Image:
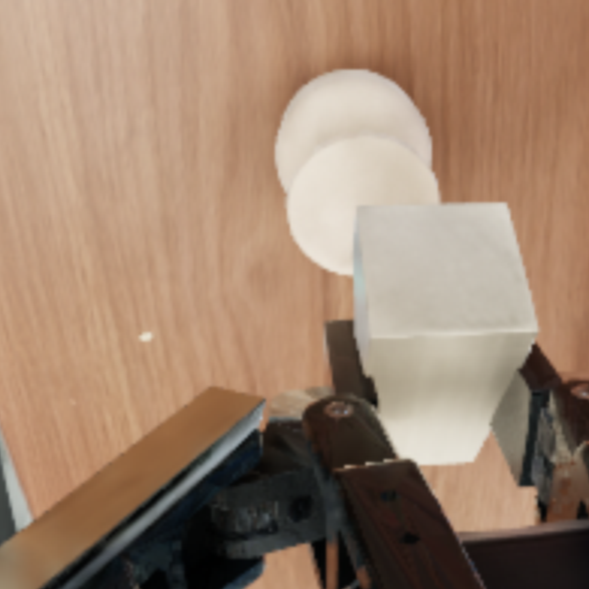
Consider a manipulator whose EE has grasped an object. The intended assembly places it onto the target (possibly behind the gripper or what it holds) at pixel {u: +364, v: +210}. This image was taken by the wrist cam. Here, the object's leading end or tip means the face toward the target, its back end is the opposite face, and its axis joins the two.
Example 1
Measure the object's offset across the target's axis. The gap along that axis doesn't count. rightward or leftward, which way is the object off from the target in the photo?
rightward
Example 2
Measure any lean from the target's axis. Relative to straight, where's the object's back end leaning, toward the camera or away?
It's leaning away from the camera.
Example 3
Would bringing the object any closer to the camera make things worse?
No
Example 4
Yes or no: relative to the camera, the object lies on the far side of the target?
Yes
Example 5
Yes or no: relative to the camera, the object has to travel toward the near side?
Yes
